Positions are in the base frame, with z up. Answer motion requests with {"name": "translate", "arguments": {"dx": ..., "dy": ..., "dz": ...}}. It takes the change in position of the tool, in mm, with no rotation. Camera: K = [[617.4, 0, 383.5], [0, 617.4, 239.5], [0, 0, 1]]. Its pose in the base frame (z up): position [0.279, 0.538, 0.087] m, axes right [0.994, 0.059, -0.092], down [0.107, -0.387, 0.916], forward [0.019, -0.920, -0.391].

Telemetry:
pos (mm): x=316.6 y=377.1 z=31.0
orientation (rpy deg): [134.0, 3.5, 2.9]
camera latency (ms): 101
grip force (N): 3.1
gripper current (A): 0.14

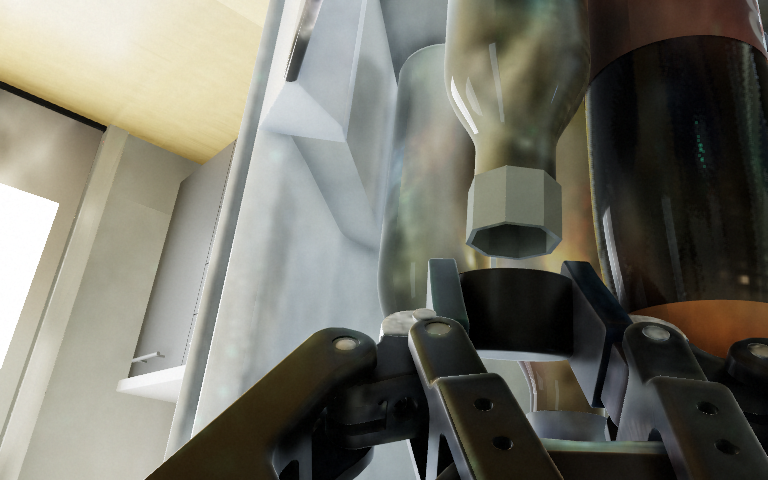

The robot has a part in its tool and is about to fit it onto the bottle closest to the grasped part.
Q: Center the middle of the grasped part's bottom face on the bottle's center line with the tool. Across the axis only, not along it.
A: {"name": "translate", "arguments": {"dx": -0.3, "dy": 0.2, "dz": 0.0}}
